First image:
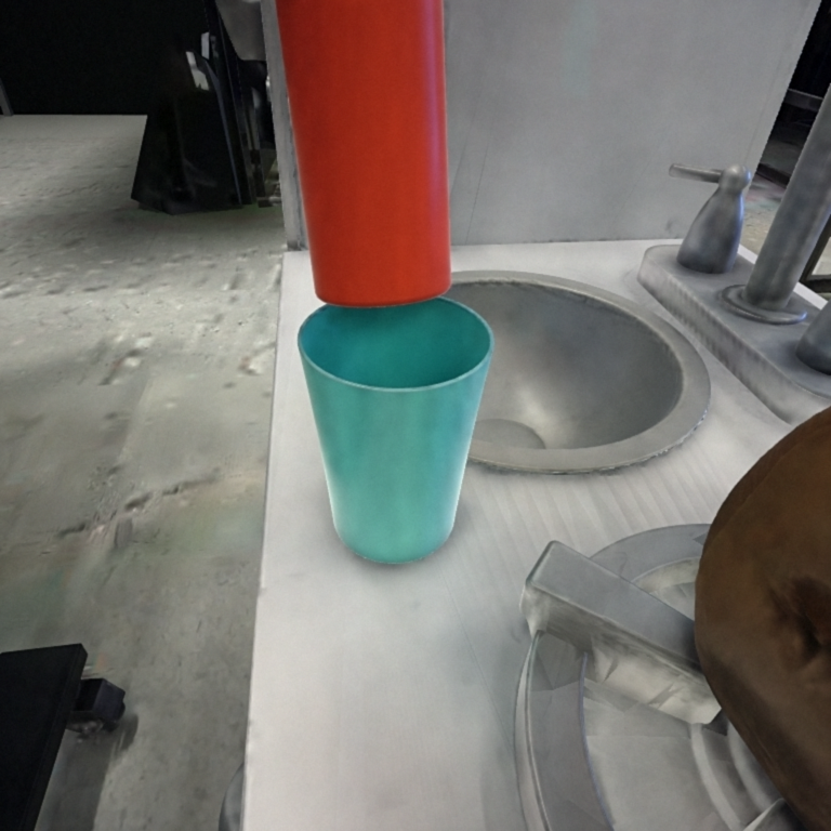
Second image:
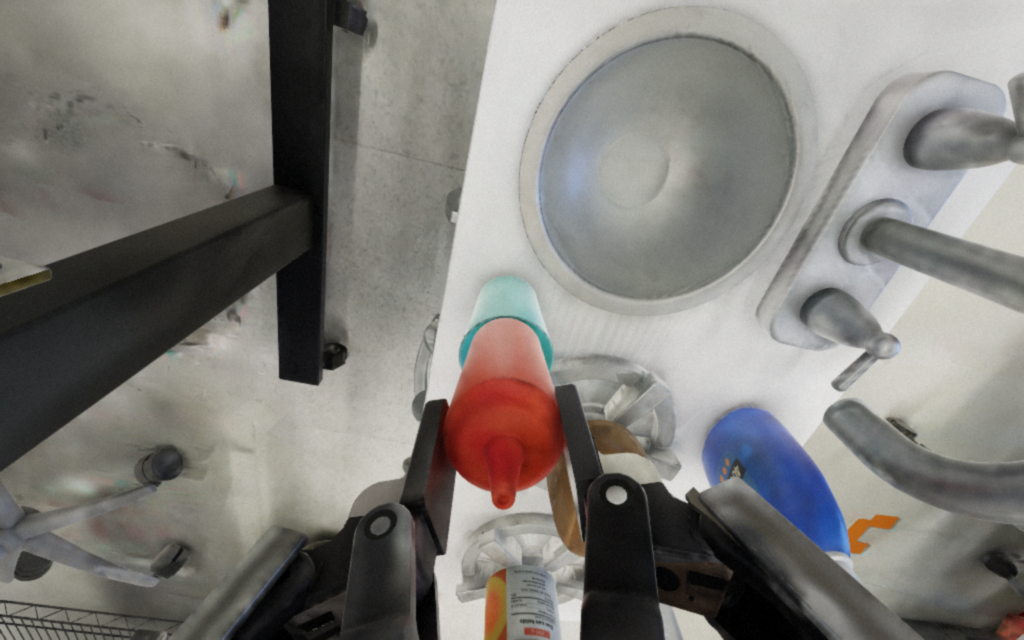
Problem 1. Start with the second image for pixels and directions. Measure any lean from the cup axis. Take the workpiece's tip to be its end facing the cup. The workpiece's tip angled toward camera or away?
away
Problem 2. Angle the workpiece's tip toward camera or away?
toward
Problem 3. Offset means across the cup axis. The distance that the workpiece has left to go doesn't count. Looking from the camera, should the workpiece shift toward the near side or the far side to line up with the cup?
Far side
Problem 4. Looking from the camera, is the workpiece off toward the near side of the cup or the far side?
Near side
